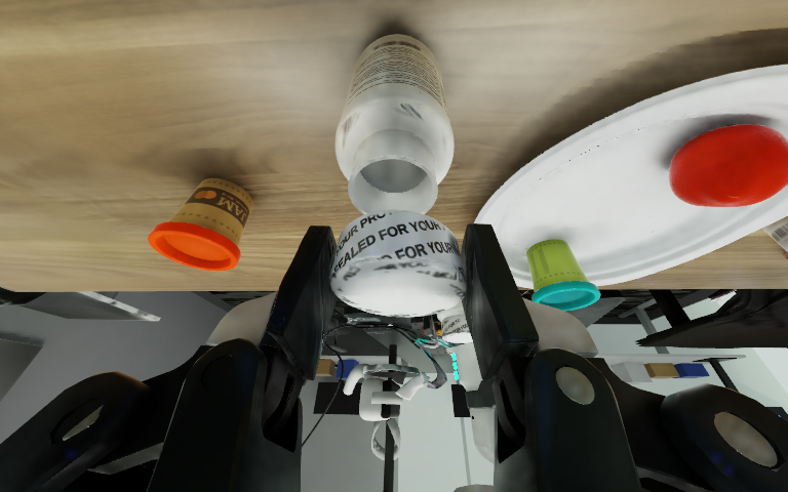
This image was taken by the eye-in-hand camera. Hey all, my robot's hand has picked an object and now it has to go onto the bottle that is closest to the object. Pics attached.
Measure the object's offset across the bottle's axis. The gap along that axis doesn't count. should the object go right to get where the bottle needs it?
no
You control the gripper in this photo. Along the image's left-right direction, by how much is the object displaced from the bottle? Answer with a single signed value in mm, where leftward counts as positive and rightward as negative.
-2 mm
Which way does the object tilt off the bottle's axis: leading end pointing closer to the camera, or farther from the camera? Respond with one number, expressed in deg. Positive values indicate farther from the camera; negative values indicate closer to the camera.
1
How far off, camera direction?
7 mm too far from the camera.
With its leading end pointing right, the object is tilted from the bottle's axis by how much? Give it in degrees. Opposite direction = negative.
1
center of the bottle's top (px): [392, 194]
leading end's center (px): [398, 247]
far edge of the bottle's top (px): [392, 223]
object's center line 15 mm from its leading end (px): [396, 289]
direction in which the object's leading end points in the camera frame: [0.04, -0.81, 0.59]
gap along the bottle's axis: 17 mm
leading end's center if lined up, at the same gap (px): [391, 234]
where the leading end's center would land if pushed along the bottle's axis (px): [398, 208]
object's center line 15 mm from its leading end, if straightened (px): [397, 290]
